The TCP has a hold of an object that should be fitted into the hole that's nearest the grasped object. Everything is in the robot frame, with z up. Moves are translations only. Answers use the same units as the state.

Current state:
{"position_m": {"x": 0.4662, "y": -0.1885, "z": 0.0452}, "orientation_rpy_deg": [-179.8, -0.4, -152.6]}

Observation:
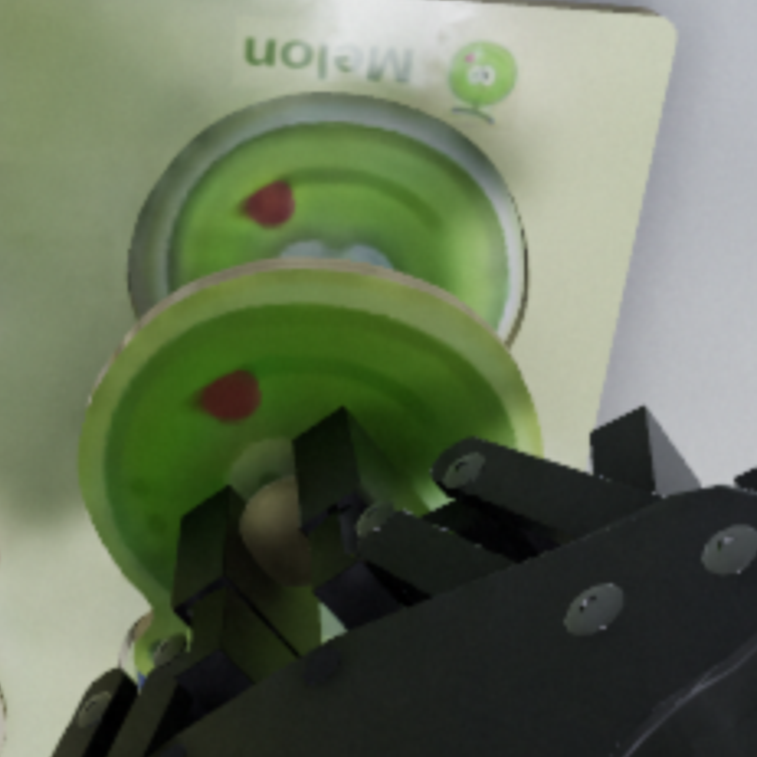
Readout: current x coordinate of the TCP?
0.4662
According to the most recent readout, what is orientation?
[-179.8, -0.4, -152.6]
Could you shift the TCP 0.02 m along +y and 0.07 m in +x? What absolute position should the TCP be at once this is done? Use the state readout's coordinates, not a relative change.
{"x": 0.5362, "y": -0.1685, "z": 0.0452}
